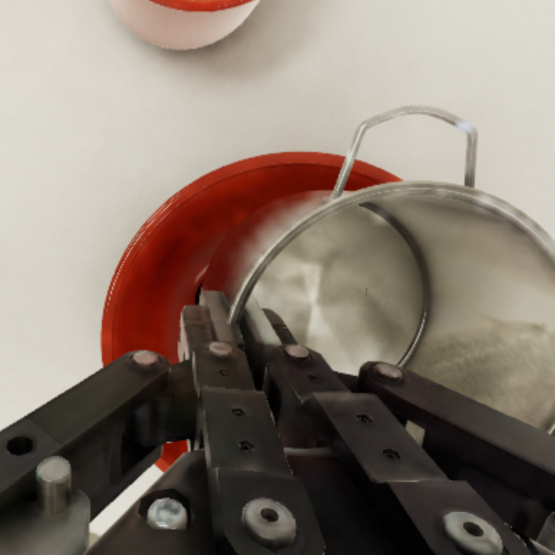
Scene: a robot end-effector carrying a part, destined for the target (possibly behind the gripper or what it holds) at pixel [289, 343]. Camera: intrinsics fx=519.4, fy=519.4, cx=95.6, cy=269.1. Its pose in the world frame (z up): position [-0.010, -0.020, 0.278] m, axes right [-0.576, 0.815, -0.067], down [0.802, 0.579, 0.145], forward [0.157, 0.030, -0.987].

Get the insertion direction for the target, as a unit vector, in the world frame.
[0.00, 0.00, -1.00]
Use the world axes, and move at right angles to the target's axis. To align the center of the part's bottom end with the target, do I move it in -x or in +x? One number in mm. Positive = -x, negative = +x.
-18.7
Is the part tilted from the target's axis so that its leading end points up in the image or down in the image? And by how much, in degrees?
1° up
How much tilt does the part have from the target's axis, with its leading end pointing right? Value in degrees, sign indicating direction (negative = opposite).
-1
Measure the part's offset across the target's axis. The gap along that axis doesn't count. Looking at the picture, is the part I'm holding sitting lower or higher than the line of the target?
higher
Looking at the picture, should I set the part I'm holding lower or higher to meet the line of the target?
lower
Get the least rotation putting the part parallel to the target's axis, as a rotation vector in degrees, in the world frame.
[1, 0, 0]
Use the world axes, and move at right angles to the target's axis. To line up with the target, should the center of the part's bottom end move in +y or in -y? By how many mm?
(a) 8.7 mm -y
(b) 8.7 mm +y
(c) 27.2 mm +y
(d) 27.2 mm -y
b
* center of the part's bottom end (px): (312, 304)
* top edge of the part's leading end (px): (320, 191)
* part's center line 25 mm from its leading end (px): (338, 321)
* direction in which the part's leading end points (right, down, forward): [0.05, -0.16, 0.99]
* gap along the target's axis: 14.4 mm
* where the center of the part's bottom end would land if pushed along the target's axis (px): (300, 297)
